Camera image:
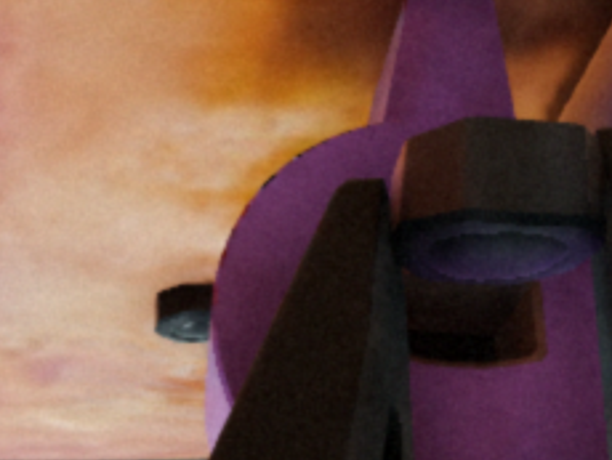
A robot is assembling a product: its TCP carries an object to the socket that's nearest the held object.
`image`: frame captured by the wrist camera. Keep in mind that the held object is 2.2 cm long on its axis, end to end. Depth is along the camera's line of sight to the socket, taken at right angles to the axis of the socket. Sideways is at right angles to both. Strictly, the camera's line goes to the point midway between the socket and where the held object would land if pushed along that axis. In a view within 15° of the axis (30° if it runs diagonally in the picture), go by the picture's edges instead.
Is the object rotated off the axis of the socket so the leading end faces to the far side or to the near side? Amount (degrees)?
far side, 14 degrees
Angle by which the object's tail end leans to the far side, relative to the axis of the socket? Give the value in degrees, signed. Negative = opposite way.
-14
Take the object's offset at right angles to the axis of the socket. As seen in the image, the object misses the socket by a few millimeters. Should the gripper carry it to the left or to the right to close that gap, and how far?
To the right, 2.0 mm
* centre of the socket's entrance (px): (454, 319)
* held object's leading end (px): (469, 245)
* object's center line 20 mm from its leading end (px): (521, 178)
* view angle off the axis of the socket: 26 degrees
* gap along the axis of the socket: 14.1 mm
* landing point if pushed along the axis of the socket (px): (432, 312)
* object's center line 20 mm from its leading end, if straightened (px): (543, 111)
